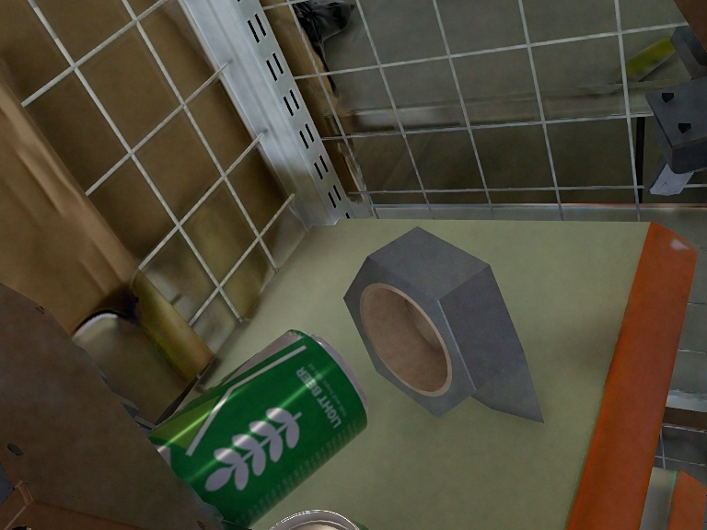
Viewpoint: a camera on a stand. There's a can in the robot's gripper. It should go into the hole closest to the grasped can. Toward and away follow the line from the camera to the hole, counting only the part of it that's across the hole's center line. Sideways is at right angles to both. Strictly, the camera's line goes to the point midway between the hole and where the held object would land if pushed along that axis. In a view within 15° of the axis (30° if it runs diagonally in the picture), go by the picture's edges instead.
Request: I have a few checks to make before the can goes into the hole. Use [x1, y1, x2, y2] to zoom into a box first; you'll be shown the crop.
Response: [30, 80, 470, 520]
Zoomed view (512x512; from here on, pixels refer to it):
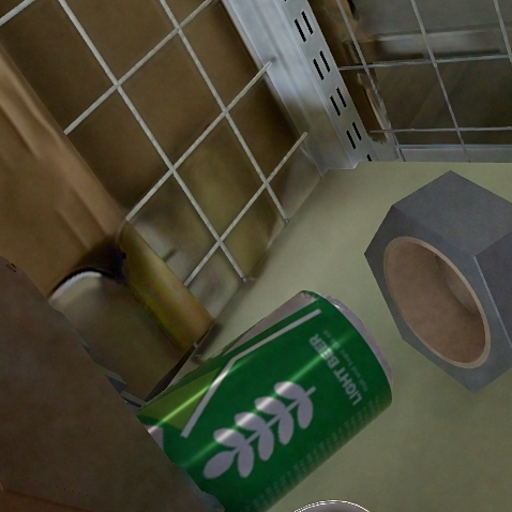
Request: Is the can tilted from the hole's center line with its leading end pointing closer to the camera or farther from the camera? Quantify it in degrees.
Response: 5.3° closer
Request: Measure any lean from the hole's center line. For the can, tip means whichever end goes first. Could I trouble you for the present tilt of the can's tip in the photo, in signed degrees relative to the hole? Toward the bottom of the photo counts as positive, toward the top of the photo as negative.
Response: -3.3°
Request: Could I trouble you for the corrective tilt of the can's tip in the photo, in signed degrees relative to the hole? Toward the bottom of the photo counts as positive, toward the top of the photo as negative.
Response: +3.3°
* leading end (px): x=354, y=340
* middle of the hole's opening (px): x=433, y=303
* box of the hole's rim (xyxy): [387, 242, 485, 362]
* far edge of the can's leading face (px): x=341, y=350
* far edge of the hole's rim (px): x=407, y=320
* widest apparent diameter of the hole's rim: 140 px
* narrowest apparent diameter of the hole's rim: 68 px
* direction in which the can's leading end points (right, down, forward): [0.74, -0.53, 0.41]
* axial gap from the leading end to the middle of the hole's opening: 44.2 mm
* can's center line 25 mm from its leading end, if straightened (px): x=309, y=371
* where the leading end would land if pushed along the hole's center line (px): x=427, y=290
